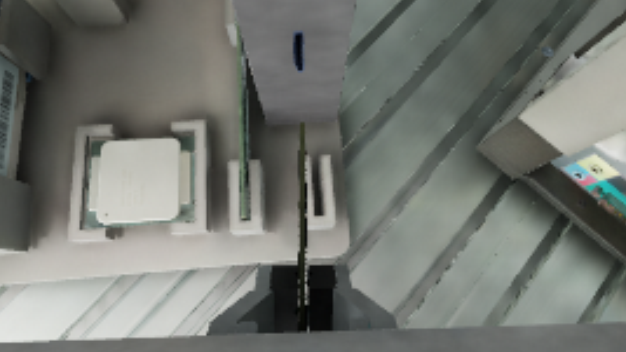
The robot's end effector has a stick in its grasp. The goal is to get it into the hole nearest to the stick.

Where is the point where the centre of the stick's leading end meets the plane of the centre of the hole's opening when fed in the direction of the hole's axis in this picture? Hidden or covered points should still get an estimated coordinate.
(297, 55)
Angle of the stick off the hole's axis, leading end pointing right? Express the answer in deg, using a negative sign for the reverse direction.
4
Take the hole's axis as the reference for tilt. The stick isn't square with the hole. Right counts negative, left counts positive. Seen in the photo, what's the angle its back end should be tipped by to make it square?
-4°
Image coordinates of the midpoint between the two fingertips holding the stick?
(303, 279)
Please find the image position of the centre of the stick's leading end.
(303, 135)
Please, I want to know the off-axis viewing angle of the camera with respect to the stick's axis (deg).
74
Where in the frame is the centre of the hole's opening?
(298, 53)
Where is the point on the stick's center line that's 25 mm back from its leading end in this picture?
(302, 201)
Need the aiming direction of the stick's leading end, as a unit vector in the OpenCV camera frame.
[-0.02, -0.96, 0.28]
